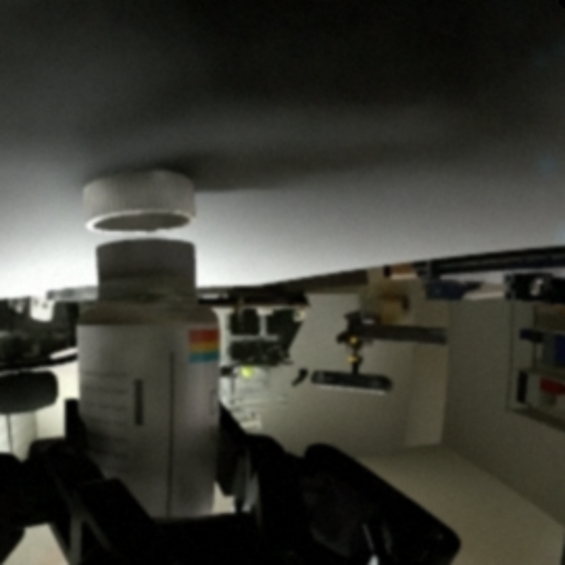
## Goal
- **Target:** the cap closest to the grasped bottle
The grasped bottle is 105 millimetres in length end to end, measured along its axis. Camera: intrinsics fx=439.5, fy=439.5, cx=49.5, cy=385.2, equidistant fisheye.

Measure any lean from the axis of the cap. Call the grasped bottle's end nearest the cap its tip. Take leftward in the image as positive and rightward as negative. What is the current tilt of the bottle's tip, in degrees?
-2°
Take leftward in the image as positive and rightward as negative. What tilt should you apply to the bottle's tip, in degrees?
2°
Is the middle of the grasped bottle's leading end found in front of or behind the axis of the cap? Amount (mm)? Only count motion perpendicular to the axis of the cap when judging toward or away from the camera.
Unclear from this view: probably between 11 mm in front and 6 mm behind. A closer look or another angle would help.
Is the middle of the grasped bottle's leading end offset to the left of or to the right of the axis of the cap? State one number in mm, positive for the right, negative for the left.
1
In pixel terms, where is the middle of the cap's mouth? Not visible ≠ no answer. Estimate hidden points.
(141, 223)
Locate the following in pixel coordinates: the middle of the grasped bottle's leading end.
(145, 247)
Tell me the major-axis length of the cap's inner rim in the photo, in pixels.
97
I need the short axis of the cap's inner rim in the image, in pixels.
19
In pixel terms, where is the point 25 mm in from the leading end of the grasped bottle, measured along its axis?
(148, 318)
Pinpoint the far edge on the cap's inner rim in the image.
(141, 231)
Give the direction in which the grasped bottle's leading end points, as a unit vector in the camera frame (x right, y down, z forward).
[-0.04, -0.99, -0.14]
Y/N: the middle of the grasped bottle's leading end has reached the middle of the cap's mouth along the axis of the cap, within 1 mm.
No
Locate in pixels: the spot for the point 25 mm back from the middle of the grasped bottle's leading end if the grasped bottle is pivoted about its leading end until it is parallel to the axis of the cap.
(150, 318)
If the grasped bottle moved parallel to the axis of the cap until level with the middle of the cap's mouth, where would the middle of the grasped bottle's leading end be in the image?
(143, 221)
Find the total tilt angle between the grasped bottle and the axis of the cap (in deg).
2
